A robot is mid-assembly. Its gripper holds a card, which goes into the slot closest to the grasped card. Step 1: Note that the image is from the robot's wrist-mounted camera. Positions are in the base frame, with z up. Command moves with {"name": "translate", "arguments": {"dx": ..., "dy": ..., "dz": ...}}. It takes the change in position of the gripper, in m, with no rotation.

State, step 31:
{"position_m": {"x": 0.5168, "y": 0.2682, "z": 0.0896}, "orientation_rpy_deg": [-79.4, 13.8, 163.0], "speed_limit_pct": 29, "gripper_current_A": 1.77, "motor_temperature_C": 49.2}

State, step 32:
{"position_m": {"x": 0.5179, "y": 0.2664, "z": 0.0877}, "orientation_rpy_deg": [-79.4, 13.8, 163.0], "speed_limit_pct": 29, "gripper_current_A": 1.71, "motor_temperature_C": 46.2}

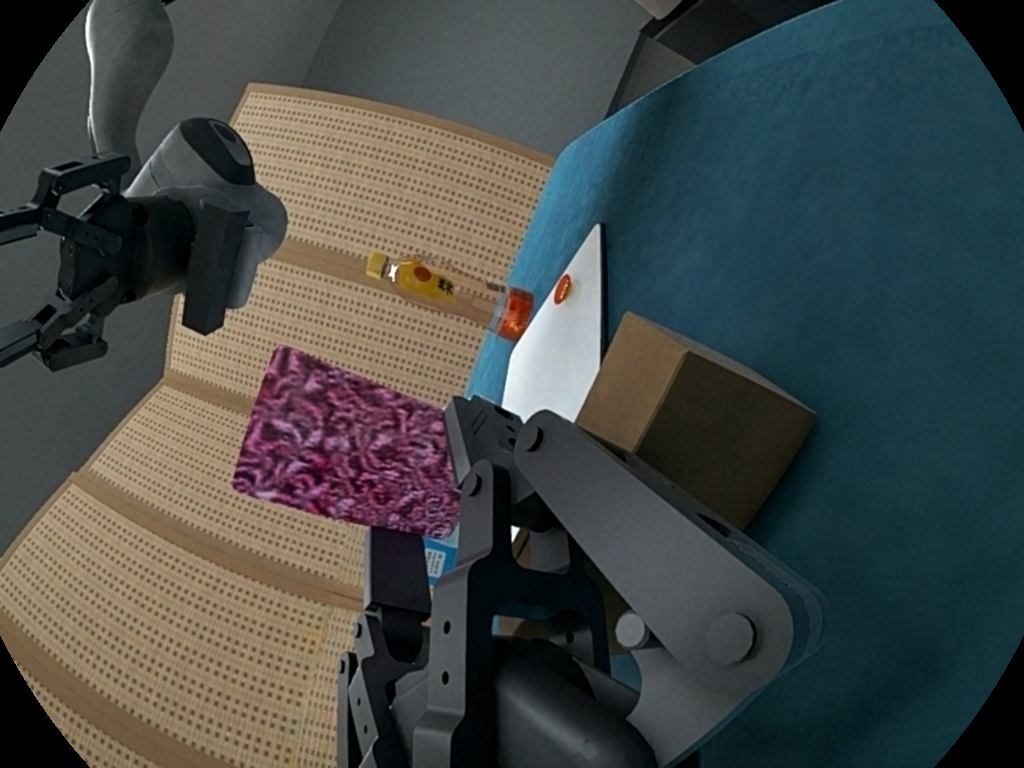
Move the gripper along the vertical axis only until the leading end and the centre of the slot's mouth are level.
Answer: {"name": "translate", "arguments": {"dx": 0.0000, "dy": 0.0000, "dz": -0.0140}}
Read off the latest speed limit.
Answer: 29%
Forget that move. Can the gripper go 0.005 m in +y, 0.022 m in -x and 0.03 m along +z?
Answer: {"name": "translate", "arguments": {"dx": -0.0220, "dy": 0.0050, "dz": 0.0300}}
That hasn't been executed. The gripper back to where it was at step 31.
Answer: {"name": "translate", "arguments": {"dx": -0.0011, "dy": 0.0018, "dz": 0.0019}}
